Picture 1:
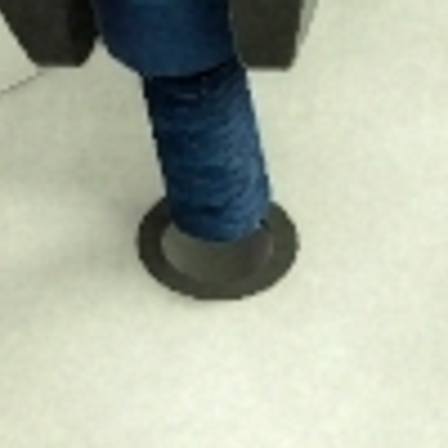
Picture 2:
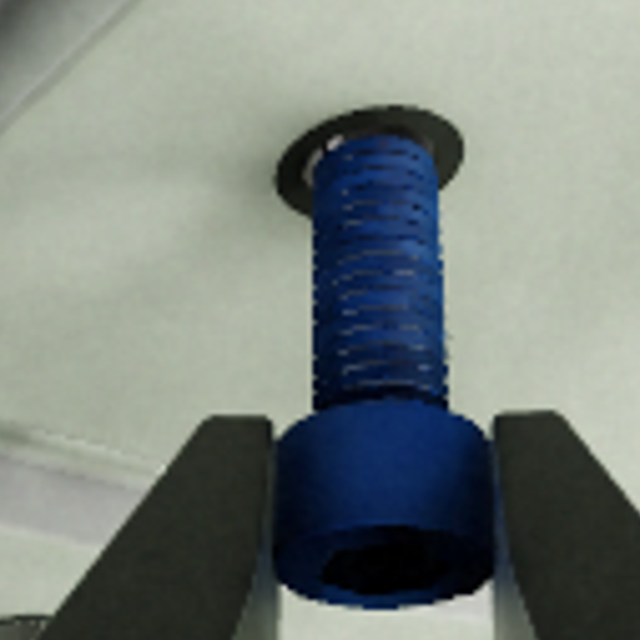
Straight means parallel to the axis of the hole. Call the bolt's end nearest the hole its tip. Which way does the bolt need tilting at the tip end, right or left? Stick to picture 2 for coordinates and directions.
Left
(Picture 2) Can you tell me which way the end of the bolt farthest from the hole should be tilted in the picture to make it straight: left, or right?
Right
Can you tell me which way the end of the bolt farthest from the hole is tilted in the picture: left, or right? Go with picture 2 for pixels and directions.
Left
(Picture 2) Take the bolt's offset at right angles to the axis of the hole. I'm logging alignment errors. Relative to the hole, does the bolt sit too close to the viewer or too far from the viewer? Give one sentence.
It sits too close to the viewer.
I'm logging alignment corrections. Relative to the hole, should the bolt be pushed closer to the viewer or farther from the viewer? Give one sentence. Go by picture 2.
It should be pushed farther from the viewer.
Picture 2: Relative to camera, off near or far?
Near
